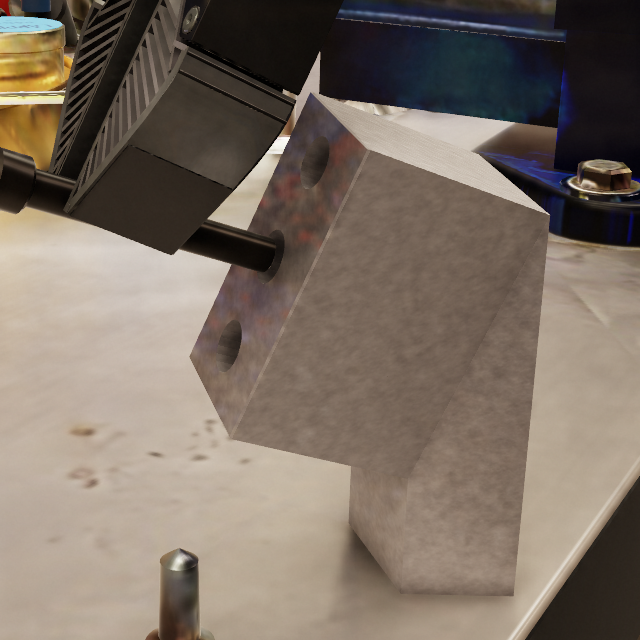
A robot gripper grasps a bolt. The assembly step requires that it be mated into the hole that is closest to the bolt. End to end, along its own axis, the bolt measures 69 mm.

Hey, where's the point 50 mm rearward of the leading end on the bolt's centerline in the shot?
(72, 199)

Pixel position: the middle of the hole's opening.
(270, 256)

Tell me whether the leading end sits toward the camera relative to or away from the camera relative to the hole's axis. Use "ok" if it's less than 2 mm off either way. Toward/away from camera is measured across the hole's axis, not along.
ok

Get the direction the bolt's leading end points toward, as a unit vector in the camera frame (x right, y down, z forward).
[0.82, 0.21, 0.53]

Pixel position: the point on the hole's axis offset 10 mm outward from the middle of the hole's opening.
(233, 245)

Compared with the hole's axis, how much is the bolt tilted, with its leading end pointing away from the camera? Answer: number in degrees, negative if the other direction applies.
4

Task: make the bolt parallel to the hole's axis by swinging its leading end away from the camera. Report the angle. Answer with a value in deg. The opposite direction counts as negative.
-4

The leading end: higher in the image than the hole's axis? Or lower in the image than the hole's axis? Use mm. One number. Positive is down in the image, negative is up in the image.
-0.1

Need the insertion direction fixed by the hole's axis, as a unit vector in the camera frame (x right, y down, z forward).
[0.85, 0.24, 0.47]

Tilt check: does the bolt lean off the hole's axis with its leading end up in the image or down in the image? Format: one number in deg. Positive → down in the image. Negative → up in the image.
-1

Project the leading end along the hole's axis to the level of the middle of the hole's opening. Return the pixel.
(270, 256)

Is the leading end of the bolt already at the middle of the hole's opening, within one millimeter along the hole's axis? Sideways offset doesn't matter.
Yes

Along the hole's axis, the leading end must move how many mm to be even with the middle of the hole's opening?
0.8 mm
